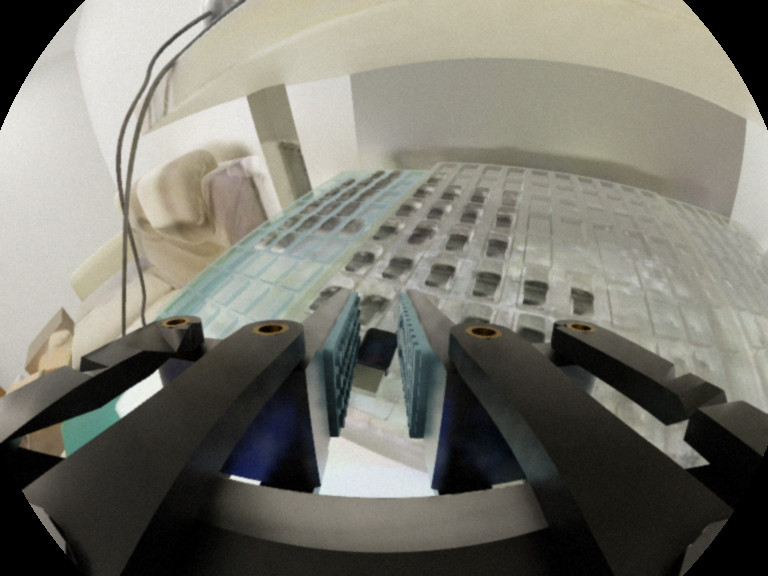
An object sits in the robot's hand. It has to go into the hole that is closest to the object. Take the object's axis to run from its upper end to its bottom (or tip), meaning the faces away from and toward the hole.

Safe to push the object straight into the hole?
No. Swing the object's upper end 9.1° left and 3.8° to the far side, pivoting on its bottom. Turn it 9.4° clockwise, as seen from its upper end. Move the object 2 mm right and 2 mm to the near side. Then guide it straight in.
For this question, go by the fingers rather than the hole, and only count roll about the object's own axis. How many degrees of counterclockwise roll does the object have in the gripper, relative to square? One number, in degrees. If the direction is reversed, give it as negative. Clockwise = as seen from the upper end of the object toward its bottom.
-17.7
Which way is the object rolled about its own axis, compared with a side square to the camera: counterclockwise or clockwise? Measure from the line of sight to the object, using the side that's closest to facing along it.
clockwise
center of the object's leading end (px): (373, 366)
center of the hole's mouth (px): (383, 378)
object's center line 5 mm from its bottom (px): (373, 359)
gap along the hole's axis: 7 mm
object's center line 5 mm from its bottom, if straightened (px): (371, 358)
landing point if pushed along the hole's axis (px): (377, 375)
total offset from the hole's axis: 3 mm
